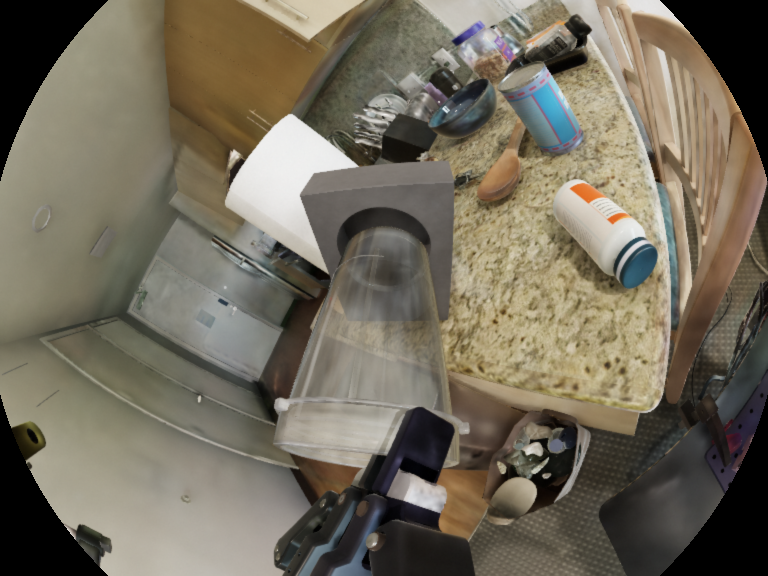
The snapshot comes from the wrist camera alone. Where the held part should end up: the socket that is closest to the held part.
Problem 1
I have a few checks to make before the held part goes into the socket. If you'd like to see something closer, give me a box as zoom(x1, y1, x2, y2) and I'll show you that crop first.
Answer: zoom(150, 90, 570, 510)
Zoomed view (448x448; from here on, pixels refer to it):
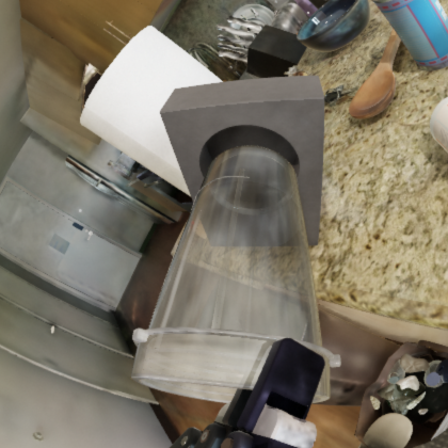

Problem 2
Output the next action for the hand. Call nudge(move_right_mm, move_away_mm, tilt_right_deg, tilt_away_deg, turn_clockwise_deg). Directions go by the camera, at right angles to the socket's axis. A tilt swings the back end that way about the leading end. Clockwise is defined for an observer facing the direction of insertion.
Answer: nudge(-3.5, -3.6, -1, 0, 0)
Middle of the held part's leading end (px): (251, 180)
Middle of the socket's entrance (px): (248, 167)
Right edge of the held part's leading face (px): (295, 185)
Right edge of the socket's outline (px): (298, 174)
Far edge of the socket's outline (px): (244, 201)
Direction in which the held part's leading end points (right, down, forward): [0.07, -0.75, 0.66]
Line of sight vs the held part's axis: 42°
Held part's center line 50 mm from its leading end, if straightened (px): (245, 230)
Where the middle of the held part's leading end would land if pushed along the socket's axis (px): (252, 171)
